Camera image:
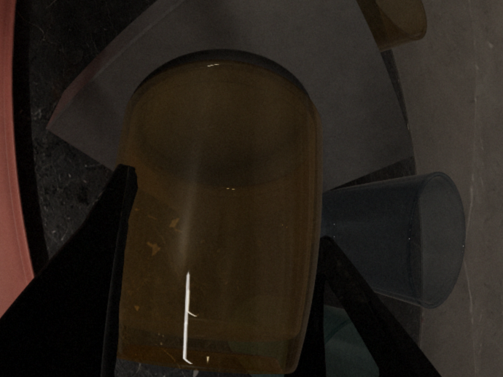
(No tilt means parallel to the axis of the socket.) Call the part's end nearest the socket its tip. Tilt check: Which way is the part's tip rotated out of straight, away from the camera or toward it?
The tip is rotated 7° toward the camera.
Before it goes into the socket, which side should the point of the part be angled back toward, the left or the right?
It should be angled back toward the left.
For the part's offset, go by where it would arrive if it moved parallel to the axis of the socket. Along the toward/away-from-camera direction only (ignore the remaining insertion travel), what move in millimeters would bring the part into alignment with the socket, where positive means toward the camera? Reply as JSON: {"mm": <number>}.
{"mm": -3.8}
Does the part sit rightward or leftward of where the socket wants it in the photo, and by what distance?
Rightward, 0.7 mm
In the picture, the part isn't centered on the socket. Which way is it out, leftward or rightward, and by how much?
Rightward, 0.7 mm
